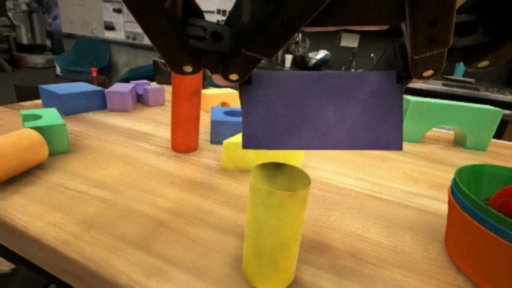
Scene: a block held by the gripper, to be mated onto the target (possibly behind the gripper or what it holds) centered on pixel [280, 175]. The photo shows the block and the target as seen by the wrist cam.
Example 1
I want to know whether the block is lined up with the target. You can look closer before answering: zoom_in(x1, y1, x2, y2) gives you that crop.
zoom_in(200, 58, 430, 288)
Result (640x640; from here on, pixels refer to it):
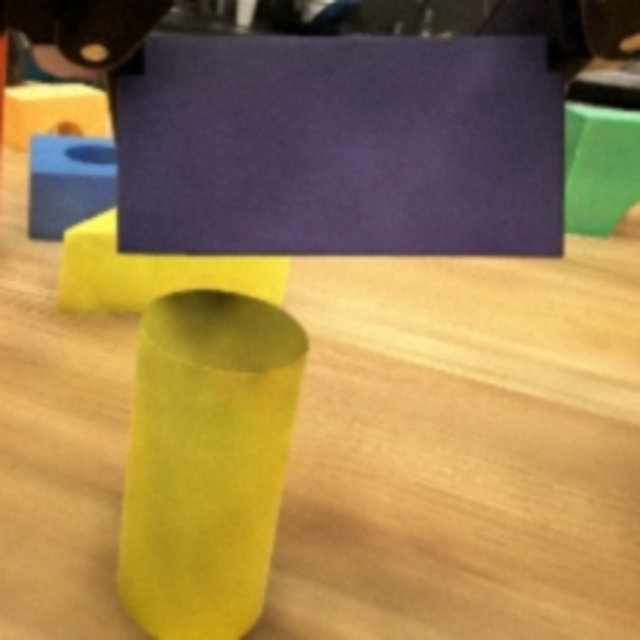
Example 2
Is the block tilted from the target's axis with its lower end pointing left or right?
right
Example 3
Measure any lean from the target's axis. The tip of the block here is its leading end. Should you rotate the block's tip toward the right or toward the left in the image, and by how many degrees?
Toward the left, 9°
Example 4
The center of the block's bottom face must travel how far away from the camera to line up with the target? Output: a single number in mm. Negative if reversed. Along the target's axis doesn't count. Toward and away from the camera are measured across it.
-3.2
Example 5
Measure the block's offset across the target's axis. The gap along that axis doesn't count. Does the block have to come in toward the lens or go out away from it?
in
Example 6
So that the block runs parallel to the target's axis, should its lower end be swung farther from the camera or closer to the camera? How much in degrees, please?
21° farther
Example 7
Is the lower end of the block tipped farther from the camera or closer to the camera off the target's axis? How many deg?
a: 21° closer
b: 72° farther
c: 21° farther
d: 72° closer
a
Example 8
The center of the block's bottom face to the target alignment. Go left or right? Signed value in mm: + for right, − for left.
-14.4
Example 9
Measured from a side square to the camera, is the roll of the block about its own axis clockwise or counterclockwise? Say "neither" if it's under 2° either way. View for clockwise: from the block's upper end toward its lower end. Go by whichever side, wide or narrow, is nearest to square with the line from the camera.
counterclockwise
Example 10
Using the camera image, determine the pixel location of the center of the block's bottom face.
[302, 255]
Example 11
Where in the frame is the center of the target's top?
[224, 326]
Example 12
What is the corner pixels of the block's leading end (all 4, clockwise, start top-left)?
[116, 257], [137, 251], [418, 253], [572, 260]
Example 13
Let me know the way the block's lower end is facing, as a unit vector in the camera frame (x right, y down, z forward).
[0.00, 1.00, 0.00]
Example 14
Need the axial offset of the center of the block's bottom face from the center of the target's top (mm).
18.8
